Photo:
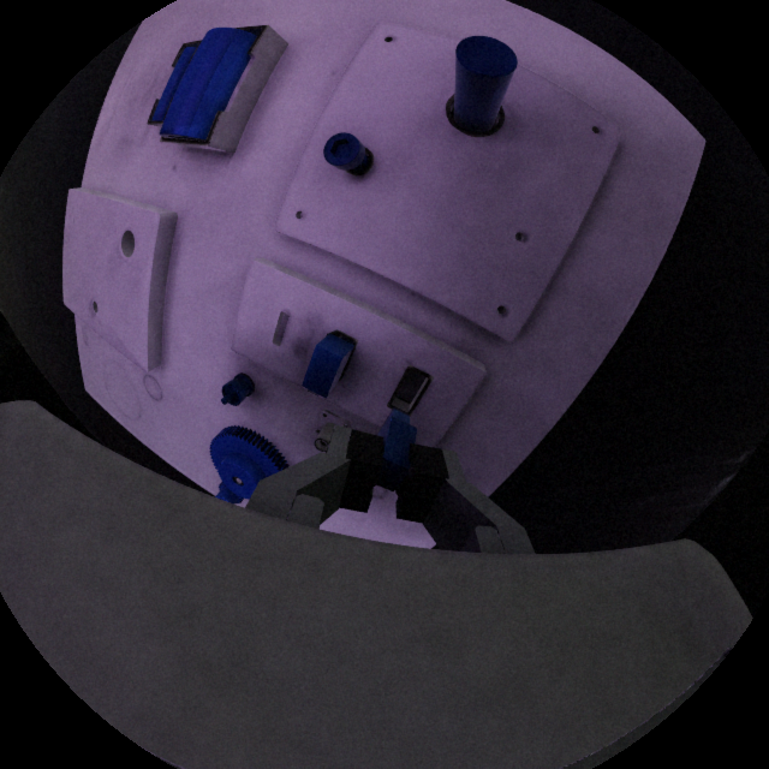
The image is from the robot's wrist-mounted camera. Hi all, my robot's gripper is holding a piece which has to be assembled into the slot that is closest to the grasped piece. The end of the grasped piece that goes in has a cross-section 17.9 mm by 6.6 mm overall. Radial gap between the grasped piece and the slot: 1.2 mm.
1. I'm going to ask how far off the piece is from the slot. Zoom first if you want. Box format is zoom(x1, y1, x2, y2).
zoom(330, 310, 530, 510)
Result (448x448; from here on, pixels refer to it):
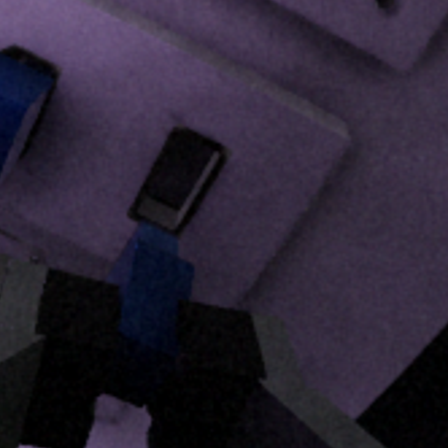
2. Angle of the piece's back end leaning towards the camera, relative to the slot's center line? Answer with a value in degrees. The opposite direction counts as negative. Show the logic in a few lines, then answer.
If it were straight, the piece would be seen about 37° from end-on
It's seen about 31° from end-on
Its back end leans 37 - 31 = 6° nearer to the camera, so its leading end points further from the camera
So: 6
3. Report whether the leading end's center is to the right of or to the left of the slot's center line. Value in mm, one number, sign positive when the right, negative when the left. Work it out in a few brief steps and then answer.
Leading end at (132, 269), slot at (177, 185)
Gap along the axis ≈ 30.2 mm
Pushed straight in, it lands at (159, 181)
Its miss has a component of 17.8 px to the left
Scale that way ≈ 5.05 px/mm
Offset = 17.8 / 5.05 = 3.5 mm
So: -3.5
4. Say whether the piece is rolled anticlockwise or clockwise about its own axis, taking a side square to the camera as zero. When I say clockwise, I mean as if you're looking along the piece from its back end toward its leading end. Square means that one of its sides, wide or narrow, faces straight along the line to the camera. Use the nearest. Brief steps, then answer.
Across its leading end, its midline runs from (115, 260) to (150, 277)
Square to the camera, that would run from (112, 268) to (152, 269)
So it's rolled about 28° clockwise
So: clockwise
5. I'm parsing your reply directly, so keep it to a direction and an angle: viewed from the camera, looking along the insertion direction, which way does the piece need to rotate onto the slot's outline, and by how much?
counterclockwise 3°
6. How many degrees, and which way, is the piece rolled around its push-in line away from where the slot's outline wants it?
3° clockwise.
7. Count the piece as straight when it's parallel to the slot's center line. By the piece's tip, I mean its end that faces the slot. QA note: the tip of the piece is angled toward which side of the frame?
Left
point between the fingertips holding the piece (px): (133, 325)
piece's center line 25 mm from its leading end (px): (130, 368)
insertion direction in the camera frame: [0.19, -0.44, 0.88]
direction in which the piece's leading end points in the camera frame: [0.02, -0.38, 0.92]
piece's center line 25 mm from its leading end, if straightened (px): (99, 376)
